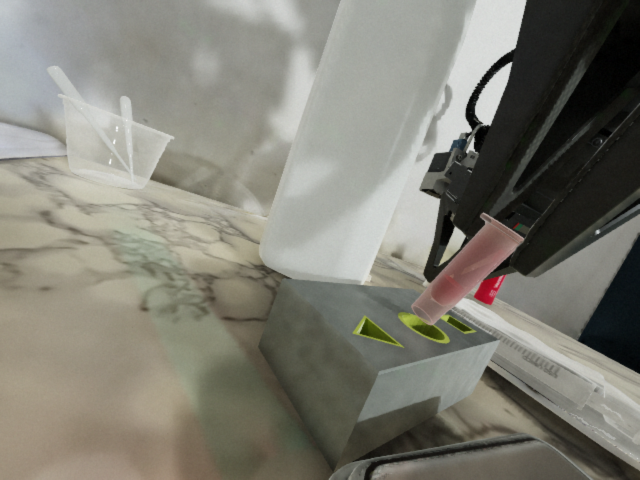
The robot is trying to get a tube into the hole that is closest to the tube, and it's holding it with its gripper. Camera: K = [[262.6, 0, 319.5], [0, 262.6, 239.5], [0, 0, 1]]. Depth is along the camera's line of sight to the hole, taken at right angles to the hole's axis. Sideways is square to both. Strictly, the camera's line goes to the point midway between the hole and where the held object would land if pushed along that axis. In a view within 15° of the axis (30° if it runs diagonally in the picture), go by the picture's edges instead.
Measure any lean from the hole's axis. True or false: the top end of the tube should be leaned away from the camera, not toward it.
True

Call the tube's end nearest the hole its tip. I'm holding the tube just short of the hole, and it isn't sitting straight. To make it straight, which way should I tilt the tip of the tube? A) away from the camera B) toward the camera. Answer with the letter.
B

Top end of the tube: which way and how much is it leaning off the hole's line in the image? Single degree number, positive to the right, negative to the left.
17°

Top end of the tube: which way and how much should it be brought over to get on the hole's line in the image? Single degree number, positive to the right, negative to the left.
-17°

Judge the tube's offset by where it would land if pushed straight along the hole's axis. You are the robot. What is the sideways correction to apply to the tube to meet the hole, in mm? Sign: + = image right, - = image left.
+2 mm
